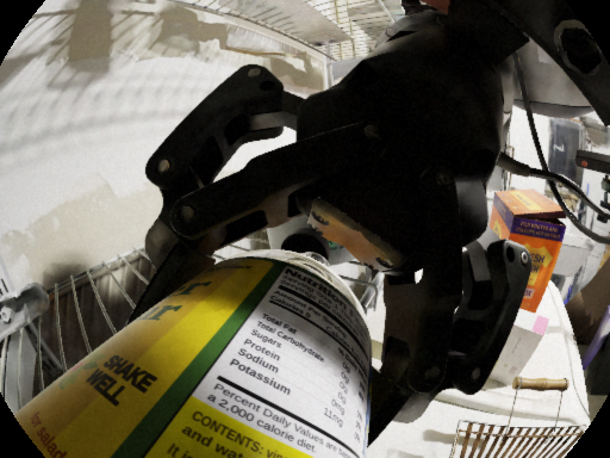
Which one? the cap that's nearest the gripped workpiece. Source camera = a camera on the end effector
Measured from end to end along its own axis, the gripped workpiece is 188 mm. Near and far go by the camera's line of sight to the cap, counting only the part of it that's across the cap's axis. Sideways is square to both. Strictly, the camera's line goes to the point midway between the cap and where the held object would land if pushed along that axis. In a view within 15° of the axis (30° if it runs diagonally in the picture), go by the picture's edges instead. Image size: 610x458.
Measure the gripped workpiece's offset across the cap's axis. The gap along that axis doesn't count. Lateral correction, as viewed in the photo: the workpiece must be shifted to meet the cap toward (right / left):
Left
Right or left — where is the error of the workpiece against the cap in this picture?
Right
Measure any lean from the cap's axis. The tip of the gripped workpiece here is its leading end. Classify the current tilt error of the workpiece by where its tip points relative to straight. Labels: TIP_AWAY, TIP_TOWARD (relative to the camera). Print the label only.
TIP_AWAY
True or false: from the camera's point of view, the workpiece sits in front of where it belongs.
False
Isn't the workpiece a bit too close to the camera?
No
